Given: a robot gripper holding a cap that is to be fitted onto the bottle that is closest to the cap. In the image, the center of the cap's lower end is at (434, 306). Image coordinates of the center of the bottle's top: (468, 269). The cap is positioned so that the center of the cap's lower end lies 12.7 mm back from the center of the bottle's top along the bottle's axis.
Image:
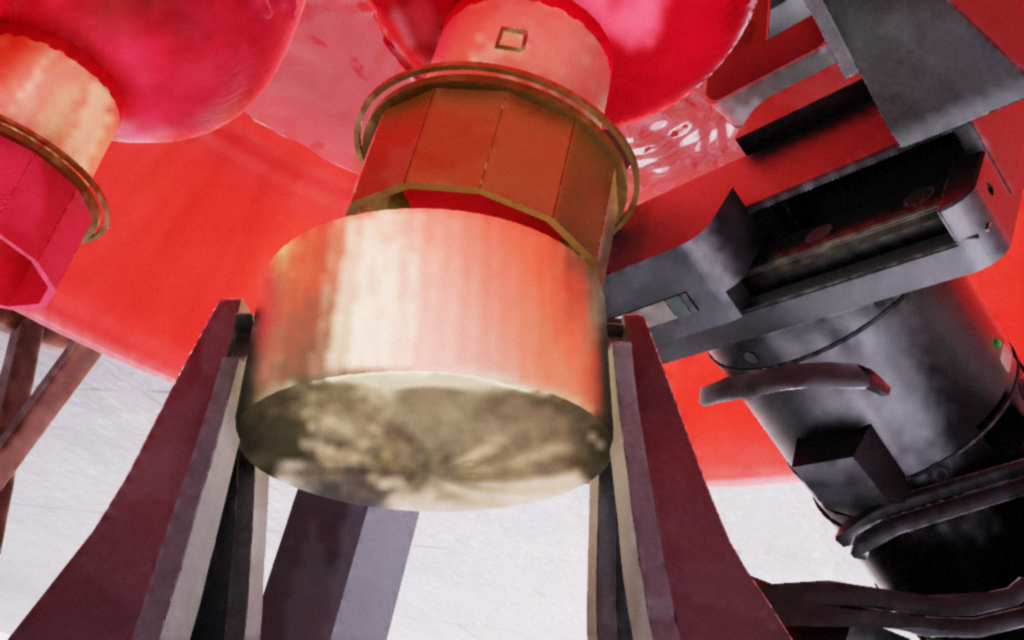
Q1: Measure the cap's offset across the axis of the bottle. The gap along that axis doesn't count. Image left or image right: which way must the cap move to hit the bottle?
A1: Image right
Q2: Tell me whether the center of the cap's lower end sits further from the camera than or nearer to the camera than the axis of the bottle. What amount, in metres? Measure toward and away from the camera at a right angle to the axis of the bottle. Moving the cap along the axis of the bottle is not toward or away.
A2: 0.009 m nearer
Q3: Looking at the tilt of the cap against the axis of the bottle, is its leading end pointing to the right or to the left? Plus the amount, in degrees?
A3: 11 degrees left
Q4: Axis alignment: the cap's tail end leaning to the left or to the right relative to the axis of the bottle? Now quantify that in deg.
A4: 11 degrees right
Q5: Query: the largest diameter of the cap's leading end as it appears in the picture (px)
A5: 344
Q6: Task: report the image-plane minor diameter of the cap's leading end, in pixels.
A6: 172
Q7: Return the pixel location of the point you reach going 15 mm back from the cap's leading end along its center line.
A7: (429, 404)
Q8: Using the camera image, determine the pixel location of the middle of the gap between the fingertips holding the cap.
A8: (433, 327)
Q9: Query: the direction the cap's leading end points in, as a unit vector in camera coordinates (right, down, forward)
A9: [0.01, -0.87, 0.49]
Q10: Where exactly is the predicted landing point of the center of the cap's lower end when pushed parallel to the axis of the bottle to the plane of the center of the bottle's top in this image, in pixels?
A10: (455, 233)
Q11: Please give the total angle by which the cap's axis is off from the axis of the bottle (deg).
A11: 11
